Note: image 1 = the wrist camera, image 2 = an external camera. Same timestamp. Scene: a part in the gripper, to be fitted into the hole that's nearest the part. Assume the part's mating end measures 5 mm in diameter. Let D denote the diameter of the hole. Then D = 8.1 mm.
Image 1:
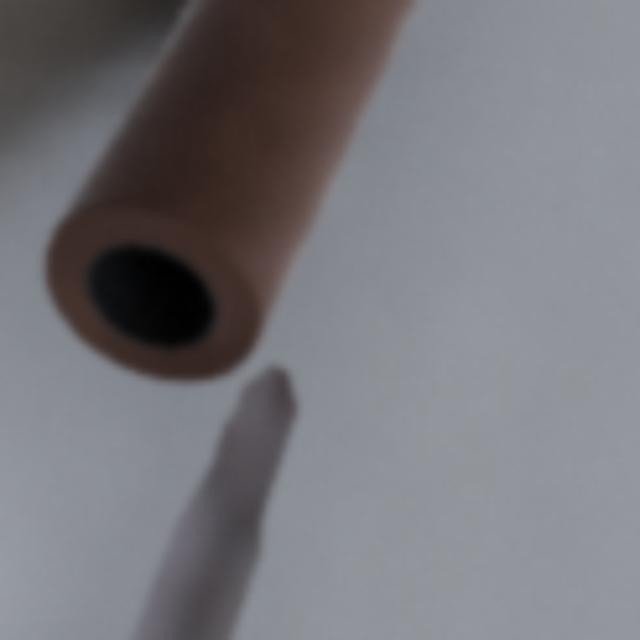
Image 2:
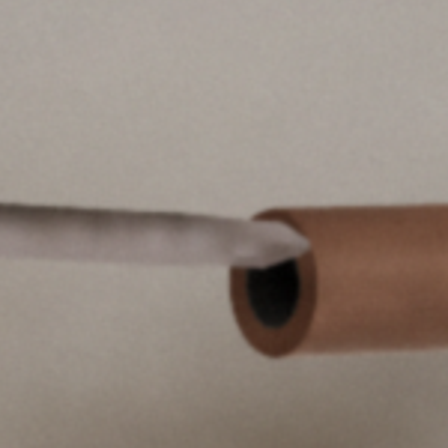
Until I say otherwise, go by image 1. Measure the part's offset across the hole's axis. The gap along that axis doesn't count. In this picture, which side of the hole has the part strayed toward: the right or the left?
It has strayed toward the right.
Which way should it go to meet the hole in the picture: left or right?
Left
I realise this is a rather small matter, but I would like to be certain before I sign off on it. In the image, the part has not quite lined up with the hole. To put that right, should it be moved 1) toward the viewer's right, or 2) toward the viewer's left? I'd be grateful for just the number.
2
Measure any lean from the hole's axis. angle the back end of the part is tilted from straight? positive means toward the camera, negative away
+3°
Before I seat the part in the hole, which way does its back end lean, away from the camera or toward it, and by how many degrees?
Toward the camera, by 3 degrees.
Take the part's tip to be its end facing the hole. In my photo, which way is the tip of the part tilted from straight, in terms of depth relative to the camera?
Away from the camera
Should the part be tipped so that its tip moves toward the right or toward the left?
Its tip should move toward the right.
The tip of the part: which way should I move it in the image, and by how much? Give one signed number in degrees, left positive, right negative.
-3°
